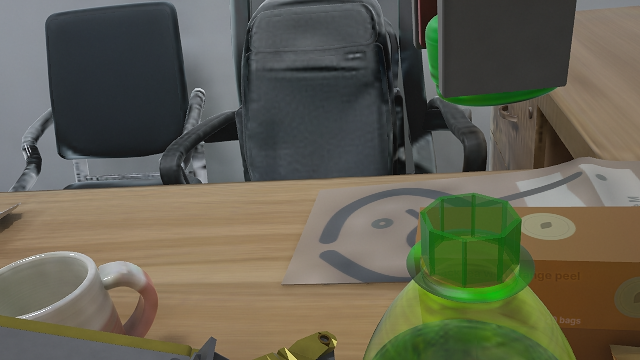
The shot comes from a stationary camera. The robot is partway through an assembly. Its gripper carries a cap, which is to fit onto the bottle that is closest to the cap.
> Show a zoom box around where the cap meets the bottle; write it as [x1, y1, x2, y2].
[340, 40, 630, 330]
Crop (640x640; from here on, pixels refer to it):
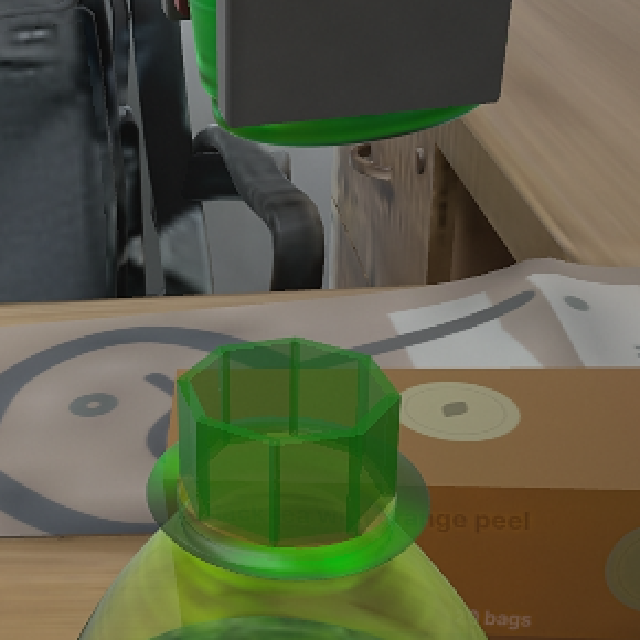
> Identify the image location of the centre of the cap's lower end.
[351, 96]
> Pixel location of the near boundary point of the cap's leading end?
[354, 146]
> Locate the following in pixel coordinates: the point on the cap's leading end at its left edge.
[214, 113]
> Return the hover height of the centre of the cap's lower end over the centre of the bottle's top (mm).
32.5 mm
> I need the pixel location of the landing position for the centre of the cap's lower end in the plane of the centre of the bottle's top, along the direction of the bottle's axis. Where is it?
[342, 370]
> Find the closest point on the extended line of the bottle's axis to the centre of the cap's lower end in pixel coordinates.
[288, 110]
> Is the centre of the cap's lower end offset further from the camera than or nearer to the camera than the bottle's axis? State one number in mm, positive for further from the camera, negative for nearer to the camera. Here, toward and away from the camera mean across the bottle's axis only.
4.2
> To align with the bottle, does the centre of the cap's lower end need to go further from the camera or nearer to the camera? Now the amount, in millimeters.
Nearer, 4.2 mm
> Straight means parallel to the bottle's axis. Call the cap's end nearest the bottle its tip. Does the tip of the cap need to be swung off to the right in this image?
No.
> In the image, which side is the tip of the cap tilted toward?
Right
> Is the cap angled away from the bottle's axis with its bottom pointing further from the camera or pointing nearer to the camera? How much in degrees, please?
Further, 1.8°
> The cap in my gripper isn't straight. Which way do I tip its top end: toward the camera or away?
Away from the camera.
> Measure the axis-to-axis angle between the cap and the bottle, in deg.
6.4°
